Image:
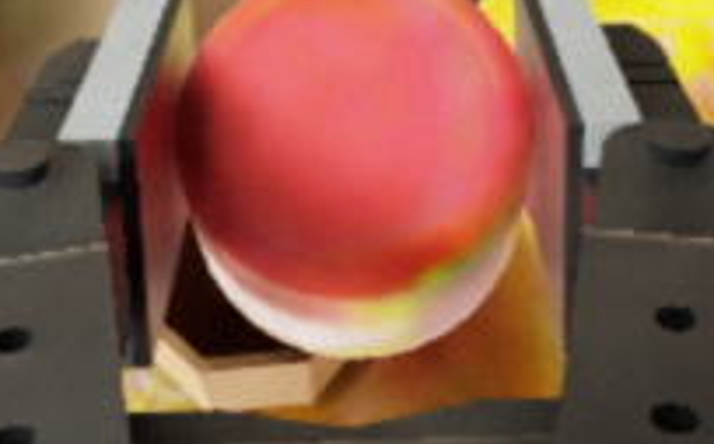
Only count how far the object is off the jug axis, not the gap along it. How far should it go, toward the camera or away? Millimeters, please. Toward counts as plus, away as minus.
+1.3 mm
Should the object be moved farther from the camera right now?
No
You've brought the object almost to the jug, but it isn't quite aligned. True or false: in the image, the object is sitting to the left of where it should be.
False
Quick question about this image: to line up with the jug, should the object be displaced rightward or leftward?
It should be displaced leftward.
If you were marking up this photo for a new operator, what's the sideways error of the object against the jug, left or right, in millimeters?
Right, 12.6 mm
